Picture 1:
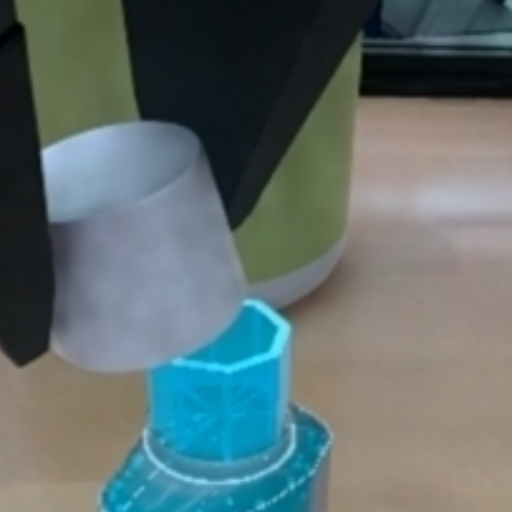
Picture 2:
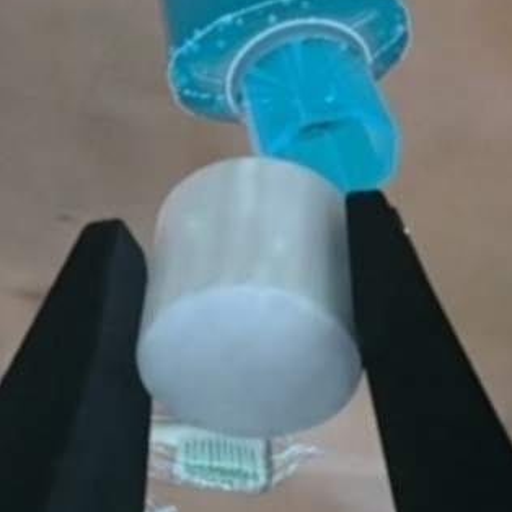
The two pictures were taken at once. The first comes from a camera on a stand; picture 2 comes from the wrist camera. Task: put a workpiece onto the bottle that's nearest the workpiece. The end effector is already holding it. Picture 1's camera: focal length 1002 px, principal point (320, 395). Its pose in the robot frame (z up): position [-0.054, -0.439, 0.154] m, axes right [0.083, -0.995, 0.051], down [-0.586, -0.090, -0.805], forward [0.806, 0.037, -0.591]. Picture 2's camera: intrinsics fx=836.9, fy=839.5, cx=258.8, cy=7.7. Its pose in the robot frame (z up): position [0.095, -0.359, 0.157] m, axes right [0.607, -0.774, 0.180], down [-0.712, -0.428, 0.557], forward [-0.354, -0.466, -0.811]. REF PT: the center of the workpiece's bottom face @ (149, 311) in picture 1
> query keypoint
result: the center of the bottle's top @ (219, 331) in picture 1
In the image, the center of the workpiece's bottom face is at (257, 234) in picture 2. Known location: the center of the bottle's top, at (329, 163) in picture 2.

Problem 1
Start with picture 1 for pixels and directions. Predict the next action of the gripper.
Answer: Swing the workpiece's tail end 14° to the right, pivoting on its leading end. Move the workpiece 8.2 mm to the right and 6.7 mm further from the camera. Then push it straight on.
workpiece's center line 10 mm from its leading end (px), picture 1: (122, 235)
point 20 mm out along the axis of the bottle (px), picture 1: (217, 182)
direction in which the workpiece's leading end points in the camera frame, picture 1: [0.19, 0.77, 0.62]
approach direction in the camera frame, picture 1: [-0.05, 0.81, 0.59]
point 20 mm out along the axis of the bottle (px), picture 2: (377, 300)
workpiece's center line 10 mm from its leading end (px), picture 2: (253, 303)
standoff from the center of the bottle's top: 7.3 mm
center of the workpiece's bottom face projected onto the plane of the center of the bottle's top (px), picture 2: (246, 188)
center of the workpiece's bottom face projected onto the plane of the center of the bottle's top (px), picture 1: (152, 363)
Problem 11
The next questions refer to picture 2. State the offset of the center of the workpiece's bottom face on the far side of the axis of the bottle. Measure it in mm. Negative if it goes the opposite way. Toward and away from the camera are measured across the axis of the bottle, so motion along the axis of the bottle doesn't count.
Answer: 0.1
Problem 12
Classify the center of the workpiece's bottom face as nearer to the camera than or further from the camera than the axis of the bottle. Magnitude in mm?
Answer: further, 0.1 mm
